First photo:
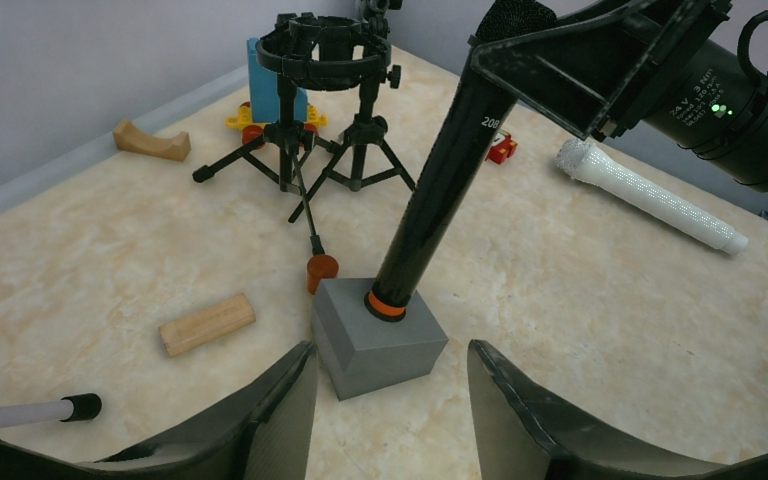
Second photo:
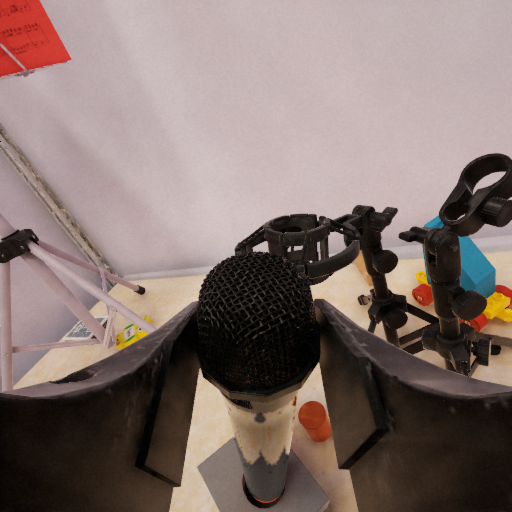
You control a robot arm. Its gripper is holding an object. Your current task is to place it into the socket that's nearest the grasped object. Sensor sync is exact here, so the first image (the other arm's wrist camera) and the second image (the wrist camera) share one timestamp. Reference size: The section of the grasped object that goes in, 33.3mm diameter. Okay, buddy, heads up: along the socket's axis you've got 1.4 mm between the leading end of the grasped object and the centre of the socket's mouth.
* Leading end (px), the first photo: (385, 303)
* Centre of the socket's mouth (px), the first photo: (385, 305)
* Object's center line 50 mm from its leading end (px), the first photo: (408, 255)
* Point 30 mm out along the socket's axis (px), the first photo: (398, 279)
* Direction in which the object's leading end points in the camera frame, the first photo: [-0.36, 0.81, 0.47]
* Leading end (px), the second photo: (265, 480)
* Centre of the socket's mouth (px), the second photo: (263, 480)
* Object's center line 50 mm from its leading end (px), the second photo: (264, 461)
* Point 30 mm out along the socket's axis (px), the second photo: (260, 470)
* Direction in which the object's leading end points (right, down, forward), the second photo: [0.04, 0.75, 0.66]
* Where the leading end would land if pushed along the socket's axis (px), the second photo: (265, 480)
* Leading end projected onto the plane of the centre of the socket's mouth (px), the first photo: (385, 304)
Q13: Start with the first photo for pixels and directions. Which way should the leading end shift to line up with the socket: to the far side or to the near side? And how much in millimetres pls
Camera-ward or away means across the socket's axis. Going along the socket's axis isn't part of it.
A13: Near side, 2 mm
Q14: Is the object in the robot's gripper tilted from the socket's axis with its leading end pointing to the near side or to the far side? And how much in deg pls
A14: Near side, 4°
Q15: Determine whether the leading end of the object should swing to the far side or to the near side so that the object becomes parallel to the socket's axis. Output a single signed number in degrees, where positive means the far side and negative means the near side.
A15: +4
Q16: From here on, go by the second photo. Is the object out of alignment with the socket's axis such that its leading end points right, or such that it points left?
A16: Left
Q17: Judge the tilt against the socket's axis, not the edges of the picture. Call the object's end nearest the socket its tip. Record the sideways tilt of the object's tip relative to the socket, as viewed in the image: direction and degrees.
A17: Left, 4°
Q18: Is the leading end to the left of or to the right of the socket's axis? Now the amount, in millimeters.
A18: Right, 2 mm
